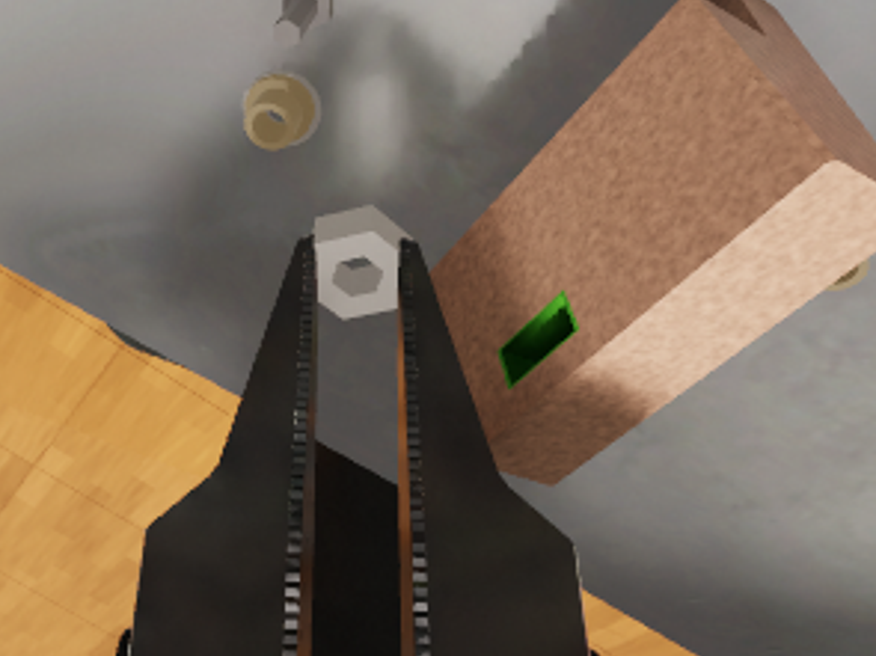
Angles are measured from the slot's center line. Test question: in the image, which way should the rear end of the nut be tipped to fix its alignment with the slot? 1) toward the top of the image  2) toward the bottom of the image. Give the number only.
2
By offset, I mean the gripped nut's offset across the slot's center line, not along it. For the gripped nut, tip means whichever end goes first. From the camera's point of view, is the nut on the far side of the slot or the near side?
The near side
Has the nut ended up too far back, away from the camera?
No
